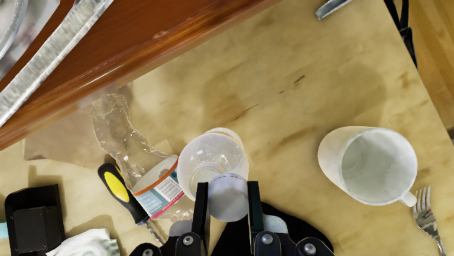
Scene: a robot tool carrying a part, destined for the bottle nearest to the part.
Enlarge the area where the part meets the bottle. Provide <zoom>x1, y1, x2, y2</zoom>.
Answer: <zoom>130, 90, 290, 250</zoom>
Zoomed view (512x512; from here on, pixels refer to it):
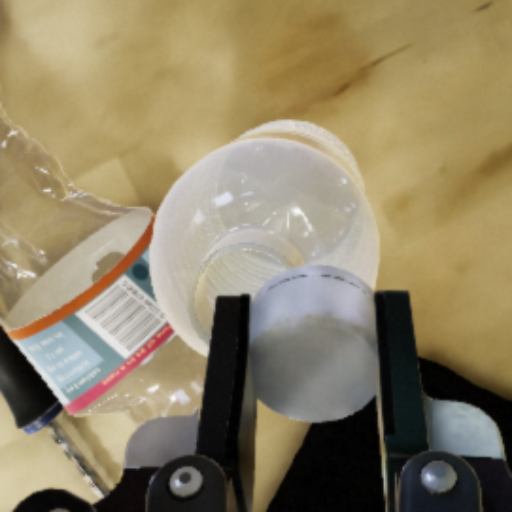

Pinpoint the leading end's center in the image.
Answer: (315, 318)

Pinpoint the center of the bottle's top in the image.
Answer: (245, 301)

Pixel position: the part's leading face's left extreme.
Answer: (249, 318)

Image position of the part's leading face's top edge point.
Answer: (315, 262)

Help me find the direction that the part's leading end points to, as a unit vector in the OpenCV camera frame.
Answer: [0.03, -0.42, 0.91]

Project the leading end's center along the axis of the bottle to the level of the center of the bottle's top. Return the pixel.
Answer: (317, 300)

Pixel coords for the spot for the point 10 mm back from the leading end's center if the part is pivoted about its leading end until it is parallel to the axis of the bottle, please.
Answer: (314, 333)

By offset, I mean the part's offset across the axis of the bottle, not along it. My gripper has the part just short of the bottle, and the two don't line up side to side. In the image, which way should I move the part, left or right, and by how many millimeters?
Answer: Left, 15.4 mm

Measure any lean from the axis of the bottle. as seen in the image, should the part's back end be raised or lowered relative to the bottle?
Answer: it should be raised.

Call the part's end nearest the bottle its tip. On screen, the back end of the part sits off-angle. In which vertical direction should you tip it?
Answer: Up

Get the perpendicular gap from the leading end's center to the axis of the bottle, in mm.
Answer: 15.4

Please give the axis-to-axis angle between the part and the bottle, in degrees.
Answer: 22
